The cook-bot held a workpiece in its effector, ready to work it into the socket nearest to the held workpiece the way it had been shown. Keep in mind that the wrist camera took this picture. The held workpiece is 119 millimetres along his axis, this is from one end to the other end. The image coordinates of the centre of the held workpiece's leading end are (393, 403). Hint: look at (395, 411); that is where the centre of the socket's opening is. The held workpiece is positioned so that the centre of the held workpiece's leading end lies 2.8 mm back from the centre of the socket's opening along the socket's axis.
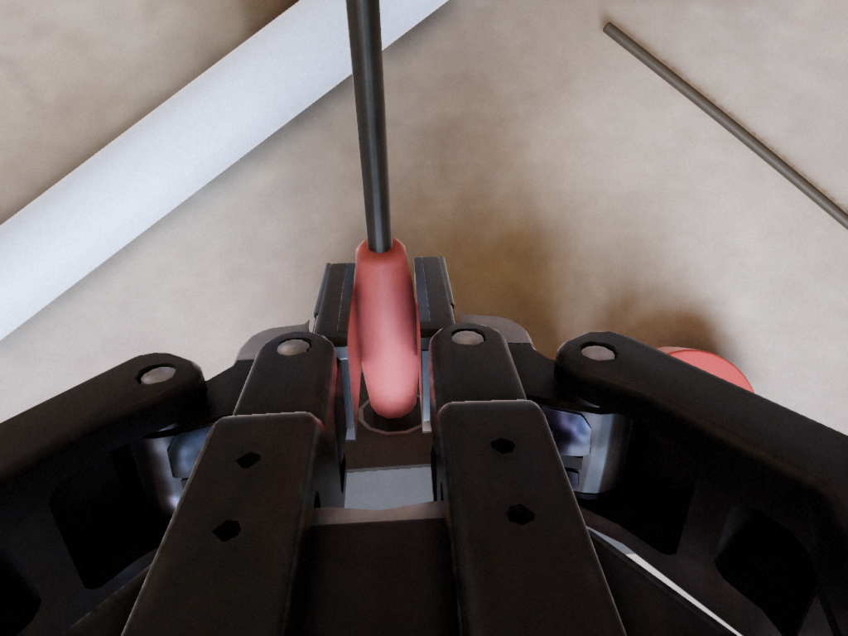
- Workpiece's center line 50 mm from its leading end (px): (381, 248)
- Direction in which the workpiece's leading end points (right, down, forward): [0.01, 0.72, 0.70]
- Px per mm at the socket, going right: 3.8
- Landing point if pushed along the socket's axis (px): (394, 413)
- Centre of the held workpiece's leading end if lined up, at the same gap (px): (395, 402)
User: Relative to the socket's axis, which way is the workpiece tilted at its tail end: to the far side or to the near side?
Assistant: Near side
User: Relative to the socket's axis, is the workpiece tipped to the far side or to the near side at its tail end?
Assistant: Near side
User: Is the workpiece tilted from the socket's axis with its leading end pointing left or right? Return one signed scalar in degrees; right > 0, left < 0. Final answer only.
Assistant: 1
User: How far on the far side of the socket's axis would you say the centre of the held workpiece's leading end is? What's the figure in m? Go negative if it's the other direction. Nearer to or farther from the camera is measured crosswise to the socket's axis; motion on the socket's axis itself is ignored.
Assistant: -0.0006
